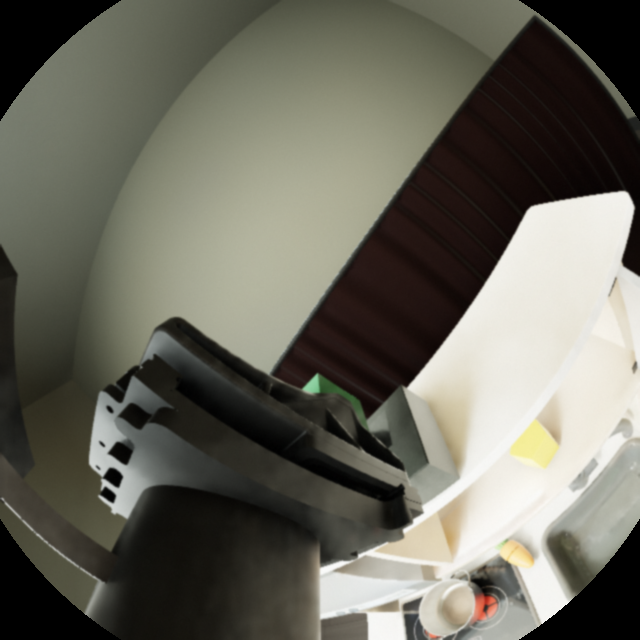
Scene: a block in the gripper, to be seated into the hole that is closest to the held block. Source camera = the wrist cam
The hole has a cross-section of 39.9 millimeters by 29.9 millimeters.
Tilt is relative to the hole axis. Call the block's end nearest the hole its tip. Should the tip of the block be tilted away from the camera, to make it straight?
No

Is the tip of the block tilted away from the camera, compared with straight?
Yes

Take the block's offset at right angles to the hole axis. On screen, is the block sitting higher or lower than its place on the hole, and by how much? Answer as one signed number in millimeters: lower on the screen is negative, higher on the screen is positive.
-1.9 mm

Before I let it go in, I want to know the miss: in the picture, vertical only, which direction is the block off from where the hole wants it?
Down

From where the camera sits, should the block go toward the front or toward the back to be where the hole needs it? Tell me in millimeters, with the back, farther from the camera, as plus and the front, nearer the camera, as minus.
+9.0 mm

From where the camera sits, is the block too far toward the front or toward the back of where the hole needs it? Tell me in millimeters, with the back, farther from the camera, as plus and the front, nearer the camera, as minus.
-9.0 mm

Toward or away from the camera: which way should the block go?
Away from the camera
